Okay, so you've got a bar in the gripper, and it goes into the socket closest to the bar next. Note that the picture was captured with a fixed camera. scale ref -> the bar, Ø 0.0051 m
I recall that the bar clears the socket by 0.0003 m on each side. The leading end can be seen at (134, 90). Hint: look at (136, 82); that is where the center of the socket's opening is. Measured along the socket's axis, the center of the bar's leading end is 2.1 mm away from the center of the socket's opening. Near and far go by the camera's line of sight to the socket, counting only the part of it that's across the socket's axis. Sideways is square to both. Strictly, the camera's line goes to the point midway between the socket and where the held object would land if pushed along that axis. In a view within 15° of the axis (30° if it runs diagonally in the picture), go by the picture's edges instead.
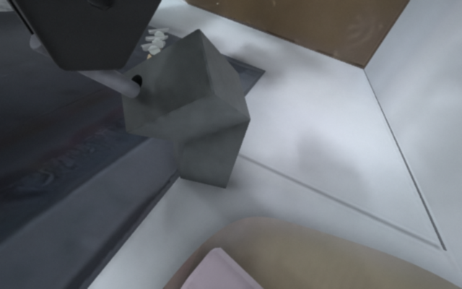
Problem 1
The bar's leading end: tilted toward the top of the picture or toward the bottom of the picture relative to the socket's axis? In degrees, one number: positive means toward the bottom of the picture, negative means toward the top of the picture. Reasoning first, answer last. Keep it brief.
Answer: Leading end at (134, 90)
10 mm back along its center line: (107, 76)
If it were straight, that would be at (104, 78)
The difference has a component of 3.3 px toward the top of the picture
At about 3.52 px/mm, that's 3.3 / 3.52 = 0.9 mm
Its tail end leans asin(0.9 / 10) = 5° that way, so its leading end points toward the bottom of the picture
=> 5
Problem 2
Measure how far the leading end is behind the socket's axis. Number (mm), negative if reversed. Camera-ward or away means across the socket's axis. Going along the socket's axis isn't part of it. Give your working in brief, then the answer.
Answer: Leading end at (134, 90), socket at (136, 82)
Gap along the axis ≈ 2.1 mm
Pushed straight in, it lands at (139, 92)
Its miss has a component of 6.7 px toward the viewer
Scale that way ≈ 2.02 px/mm
Offset = 6.7 / 2.02 = 3.3 mm
=> -3.3
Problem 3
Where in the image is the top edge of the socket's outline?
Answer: (139, 74)
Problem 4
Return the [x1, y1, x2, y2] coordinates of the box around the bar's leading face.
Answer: [127, 83, 140, 98]
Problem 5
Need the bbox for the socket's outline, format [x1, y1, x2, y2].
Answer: [130, 74, 142, 91]
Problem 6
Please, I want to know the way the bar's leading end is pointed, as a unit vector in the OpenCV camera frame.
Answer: [0.31, 0.17, 0.94]
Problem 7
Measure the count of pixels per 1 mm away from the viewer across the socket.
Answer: 2.0
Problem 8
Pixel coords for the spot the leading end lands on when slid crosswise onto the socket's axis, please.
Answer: (130, 80)
